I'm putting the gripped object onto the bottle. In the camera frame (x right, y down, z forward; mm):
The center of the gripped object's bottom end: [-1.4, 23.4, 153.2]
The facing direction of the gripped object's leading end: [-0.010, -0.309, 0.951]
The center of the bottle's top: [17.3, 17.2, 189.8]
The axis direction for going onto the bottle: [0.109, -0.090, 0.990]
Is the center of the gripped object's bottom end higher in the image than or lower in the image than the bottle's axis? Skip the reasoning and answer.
Lower

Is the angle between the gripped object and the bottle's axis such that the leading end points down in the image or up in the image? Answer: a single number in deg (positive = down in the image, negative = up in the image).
-13

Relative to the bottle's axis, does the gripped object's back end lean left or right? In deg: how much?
7 degrees right

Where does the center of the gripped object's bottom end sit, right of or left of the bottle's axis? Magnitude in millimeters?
14.5 mm left
